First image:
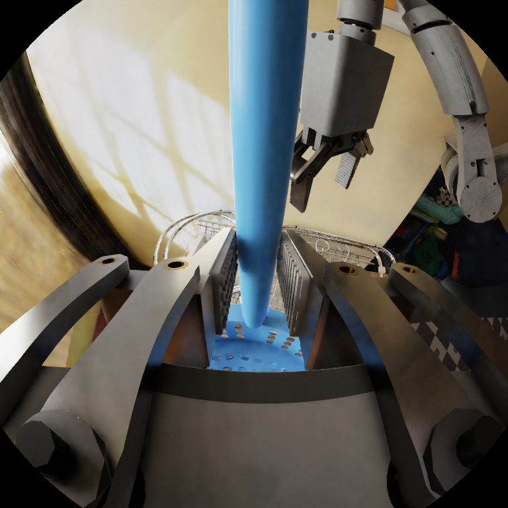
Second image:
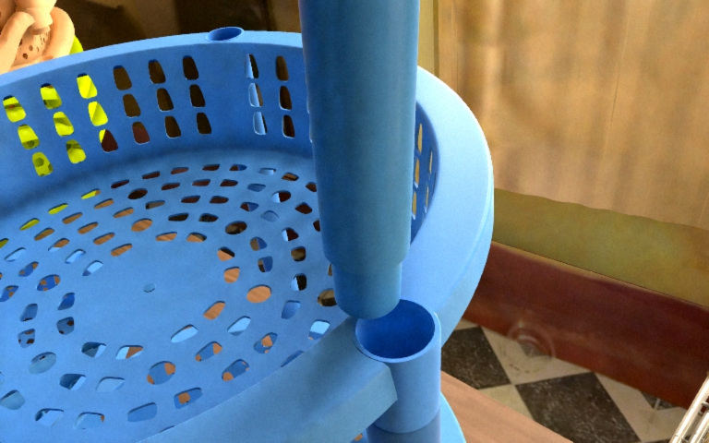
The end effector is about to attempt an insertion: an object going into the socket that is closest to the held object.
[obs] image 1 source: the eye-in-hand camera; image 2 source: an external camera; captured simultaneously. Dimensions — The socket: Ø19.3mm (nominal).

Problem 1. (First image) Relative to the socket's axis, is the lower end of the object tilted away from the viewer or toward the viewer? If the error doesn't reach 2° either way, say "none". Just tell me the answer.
toward
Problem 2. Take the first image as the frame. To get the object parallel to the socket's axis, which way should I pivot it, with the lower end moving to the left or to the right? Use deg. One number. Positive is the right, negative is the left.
1.2
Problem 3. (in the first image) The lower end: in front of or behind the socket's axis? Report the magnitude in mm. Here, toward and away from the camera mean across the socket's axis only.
in front, 10.1 mm
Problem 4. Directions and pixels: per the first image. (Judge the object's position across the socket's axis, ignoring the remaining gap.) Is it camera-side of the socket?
Yes.
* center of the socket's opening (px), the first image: (258,311)
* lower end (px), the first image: (254,320)
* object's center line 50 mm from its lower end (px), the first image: (255,296)
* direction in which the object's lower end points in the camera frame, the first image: [-0.02, 0.62, 0.78]
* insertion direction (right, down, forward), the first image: [0.00, 0.55, 0.83]
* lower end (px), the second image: (367,294)
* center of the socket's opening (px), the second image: (394,327)
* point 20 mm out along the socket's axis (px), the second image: (389,268)
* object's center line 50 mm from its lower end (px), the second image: (362,131)
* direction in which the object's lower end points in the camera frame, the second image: [0.03, 0.75, 0.66]
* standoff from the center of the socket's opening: 3.2 mm
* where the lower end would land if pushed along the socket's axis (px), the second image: (368,303)
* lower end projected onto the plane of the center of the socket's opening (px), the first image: (254,321)
